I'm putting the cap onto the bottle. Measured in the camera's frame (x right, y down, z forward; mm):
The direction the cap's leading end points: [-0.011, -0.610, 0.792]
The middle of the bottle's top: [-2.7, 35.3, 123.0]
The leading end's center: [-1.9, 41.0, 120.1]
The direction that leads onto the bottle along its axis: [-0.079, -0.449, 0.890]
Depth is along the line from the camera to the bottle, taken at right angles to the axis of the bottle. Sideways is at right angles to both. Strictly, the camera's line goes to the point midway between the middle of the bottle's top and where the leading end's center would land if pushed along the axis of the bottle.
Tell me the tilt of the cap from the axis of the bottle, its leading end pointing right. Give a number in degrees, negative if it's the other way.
+4
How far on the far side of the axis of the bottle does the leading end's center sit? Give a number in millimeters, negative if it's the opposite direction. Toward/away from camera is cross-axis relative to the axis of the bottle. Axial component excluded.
+3.8
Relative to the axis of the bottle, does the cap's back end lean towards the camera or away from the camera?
Away
